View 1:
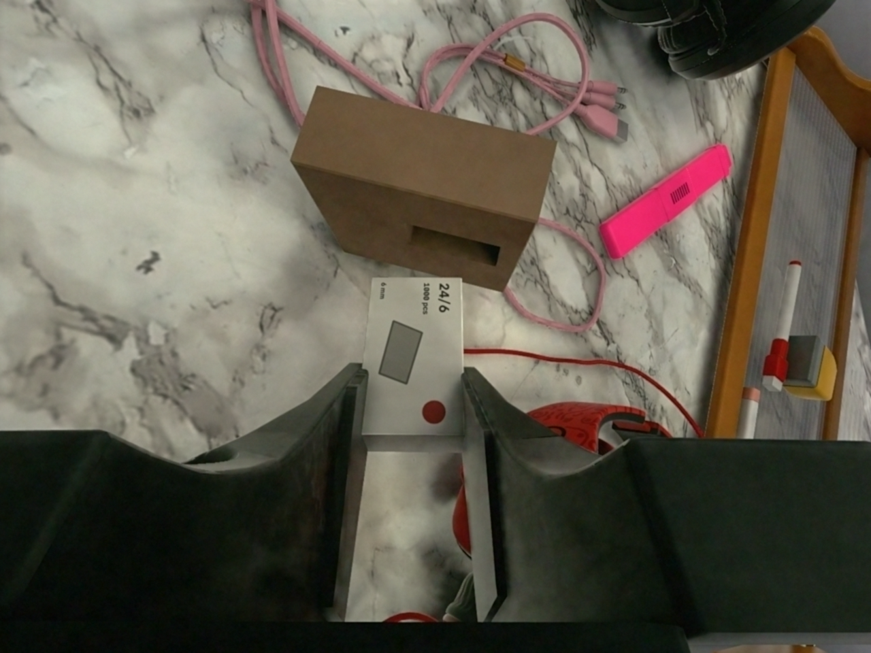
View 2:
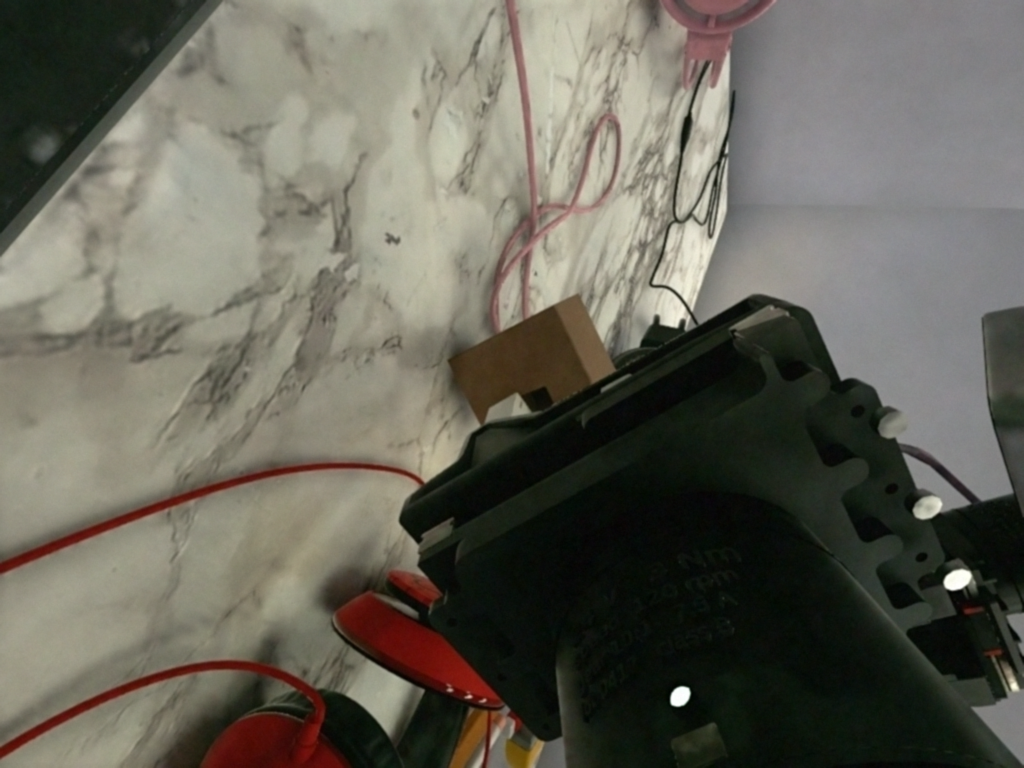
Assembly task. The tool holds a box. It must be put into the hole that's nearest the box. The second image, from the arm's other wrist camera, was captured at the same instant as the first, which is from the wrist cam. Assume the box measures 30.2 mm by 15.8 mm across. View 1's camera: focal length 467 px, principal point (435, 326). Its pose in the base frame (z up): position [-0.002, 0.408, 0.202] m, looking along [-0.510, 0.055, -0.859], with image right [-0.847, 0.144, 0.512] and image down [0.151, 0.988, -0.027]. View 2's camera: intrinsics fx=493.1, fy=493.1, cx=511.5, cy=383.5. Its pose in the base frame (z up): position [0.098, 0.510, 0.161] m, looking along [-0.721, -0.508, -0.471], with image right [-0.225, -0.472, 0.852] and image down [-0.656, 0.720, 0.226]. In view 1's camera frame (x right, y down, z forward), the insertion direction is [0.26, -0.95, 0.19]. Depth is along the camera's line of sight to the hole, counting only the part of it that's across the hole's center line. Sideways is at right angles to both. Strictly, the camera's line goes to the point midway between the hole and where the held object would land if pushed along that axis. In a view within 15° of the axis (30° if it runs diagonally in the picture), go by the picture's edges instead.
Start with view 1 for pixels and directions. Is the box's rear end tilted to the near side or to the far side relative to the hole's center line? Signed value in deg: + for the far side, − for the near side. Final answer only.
-23
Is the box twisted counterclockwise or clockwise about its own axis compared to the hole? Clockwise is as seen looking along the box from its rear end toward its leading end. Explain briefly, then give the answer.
Across its leading end, its midline runs from (374, 290) to (460, 291)
Matched to the hole, that would run from (374, 289) to (460, 292)
So it's rolled about 2° counterclockwise
So: counterclockwise
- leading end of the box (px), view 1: (417, 290)
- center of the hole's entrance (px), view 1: (452, 245)
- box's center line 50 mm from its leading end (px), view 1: (411, 428)
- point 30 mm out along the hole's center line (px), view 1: (430, 324)
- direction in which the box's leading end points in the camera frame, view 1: [0.01, -0.85, 0.53]
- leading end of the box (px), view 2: (521, 424)
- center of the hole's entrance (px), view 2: (545, 422)
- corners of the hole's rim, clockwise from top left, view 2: (515, 397), (545, 386), (576, 448), (544, 456)
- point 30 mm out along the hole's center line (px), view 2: (514, 448)
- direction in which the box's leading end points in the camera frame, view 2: [0.11, -0.41, 0.91]
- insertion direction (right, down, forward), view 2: [0.52, -0.34, 0.78]
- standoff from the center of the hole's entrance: 19.9 mm
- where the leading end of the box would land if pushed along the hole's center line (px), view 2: (541, 408)
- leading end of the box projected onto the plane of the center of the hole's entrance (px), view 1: (432, 239)
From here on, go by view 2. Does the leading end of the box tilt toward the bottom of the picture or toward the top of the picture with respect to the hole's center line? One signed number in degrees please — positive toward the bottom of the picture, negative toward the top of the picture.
-19
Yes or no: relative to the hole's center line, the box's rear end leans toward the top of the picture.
no
